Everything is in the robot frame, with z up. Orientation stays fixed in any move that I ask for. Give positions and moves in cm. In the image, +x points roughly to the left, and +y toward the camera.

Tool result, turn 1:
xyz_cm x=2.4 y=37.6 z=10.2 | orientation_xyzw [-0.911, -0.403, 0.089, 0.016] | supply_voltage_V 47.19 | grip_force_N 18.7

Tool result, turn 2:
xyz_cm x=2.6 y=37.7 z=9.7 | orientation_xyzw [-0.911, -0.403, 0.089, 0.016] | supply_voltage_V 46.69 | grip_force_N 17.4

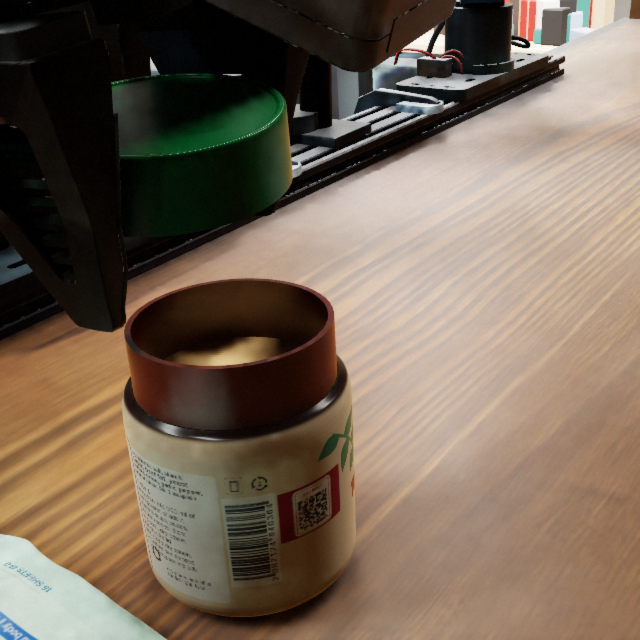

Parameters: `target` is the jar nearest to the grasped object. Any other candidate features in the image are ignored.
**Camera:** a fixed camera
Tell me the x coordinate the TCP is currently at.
2.6

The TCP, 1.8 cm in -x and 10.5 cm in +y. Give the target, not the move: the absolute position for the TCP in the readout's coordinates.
x=0.8 y=48.2 z=9.7

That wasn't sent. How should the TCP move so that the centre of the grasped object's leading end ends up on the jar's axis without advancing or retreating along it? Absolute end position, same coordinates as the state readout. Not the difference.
x=1.4 y=39.0 z=9.7
